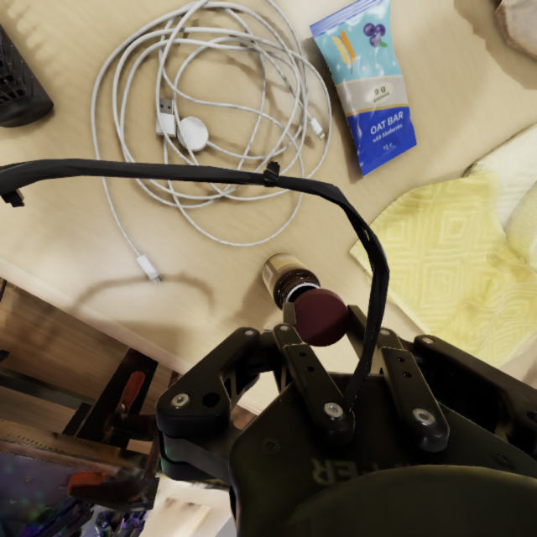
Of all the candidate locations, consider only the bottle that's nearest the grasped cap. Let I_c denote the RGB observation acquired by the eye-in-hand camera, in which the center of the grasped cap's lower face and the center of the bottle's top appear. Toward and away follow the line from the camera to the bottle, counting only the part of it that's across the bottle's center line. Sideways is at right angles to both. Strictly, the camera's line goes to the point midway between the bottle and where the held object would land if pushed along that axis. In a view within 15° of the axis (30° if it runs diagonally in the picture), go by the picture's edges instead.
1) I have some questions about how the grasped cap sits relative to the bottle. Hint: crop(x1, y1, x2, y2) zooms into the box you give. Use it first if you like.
crop(260, 260, 360, 360)
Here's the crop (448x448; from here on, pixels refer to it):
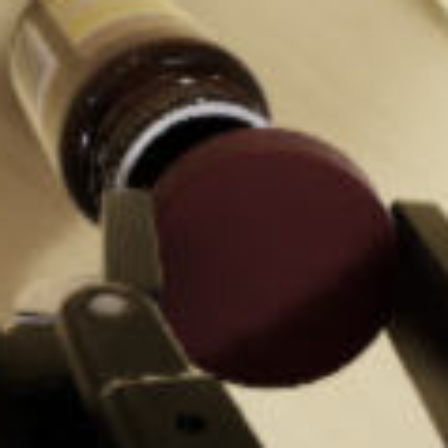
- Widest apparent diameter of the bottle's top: 186 px
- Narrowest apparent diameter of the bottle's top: 158 px

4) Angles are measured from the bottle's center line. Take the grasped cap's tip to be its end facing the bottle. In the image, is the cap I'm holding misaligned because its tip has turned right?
Yes

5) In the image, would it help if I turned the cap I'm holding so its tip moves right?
No
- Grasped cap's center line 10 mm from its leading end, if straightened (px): (285, 277)

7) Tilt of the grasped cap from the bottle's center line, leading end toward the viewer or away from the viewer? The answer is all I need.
Away

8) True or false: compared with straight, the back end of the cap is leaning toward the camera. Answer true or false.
true
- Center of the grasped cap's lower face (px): (260, 245)
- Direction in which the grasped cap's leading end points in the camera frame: [0.05, -0.23, 0.97]
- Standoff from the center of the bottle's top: 27 mm
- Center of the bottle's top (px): (204, 191)

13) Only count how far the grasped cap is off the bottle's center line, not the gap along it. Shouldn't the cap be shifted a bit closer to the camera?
No

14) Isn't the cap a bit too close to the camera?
Yes
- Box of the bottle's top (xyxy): [114, 105, 290, 273]
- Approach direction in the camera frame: [-0.20, -0.30, 0.93]
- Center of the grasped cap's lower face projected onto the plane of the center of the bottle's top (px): (204, 176)
